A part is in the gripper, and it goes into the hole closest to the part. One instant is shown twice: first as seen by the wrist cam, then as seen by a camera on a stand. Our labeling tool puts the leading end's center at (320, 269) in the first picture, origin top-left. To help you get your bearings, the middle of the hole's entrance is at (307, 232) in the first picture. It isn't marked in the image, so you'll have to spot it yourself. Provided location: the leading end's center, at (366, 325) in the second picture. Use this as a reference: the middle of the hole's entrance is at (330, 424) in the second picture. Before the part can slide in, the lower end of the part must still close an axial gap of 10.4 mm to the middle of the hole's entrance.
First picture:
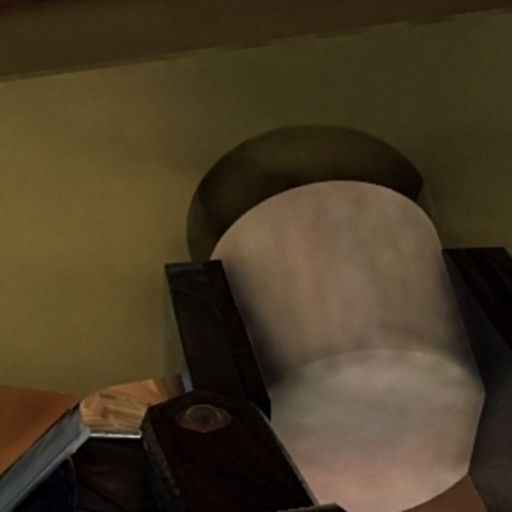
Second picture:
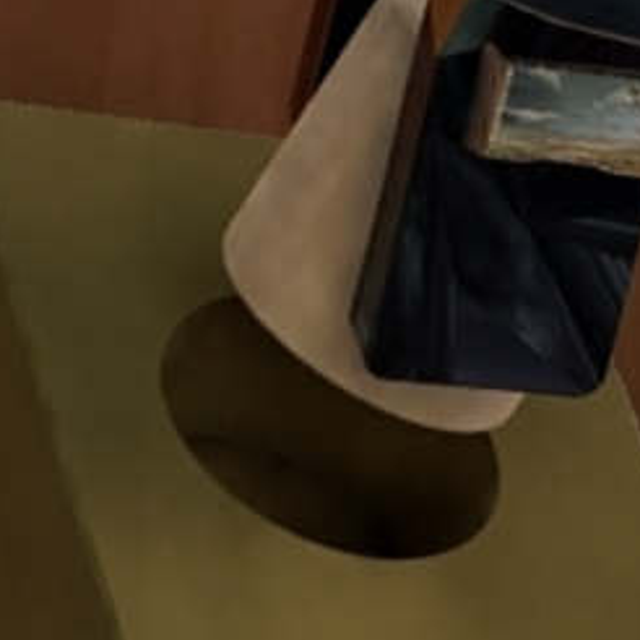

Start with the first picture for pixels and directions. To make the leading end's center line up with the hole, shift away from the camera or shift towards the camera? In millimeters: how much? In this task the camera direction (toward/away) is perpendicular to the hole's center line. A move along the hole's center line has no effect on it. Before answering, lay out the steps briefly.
The first picture: leading end at (320, 269), hole at (307, 232)
The second picture: leading end at (366, 325), hole at (330, 424)
Let g be the gap along the axis, d the offset away from the first picture's camera, and s the offset to the right in the first picture
s ≈ 1.6 mm
In the first picture it looks 4.8 mm out along the axis: 0.51 g + 0.86 d - 0.01 s = 4.8
In the second picture it looks 9.0 mm out along the axis: 0.8 g + 0.29 d + 0.53 s = 9.0
Solving: g = 10.4 mm, d = -0.6 mm
=> 0.6 mm away
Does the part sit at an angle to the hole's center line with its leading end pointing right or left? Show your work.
Leading end at (320, 269)
20 mm back along its center line: (349, 383)
If it were straight, that would be at (322, 361)
The difference has a component of 27.5 px right
At about 8.95 px/mm, that's 27.5 / 8.95 = 3.1 mm
Its tail end leans asin(3.1 / 20) = 9° that way, so its leading end points left
=> Left
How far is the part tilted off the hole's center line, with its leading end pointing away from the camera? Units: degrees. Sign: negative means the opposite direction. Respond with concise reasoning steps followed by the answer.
If it were straight, the part would be seen about 32° from end-on
It's seen about 43° from end-on
Its tail end leans 43 - 32 = 11° away from the camera, so its leading end points towards the camera
=> -11
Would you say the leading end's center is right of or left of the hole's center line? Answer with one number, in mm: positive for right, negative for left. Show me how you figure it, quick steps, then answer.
Leading end at (320, 269), hole at (307, 232)
Gap along the axis ≈ 10.4 mm
Pushed straight in, it lands at (320, 228)
Its miss has a component of 12.4 px right
Scale that way ≈ 7.76 px/mm
Offset = 12.4 / 7.76 = 1.6 mm
=> 1.6
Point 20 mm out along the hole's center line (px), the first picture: (307, 315)
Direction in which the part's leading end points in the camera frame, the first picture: [0.01, -0.71, 0.71]
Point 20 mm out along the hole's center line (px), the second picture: (418, 258)
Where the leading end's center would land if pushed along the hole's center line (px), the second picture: (321, 410)
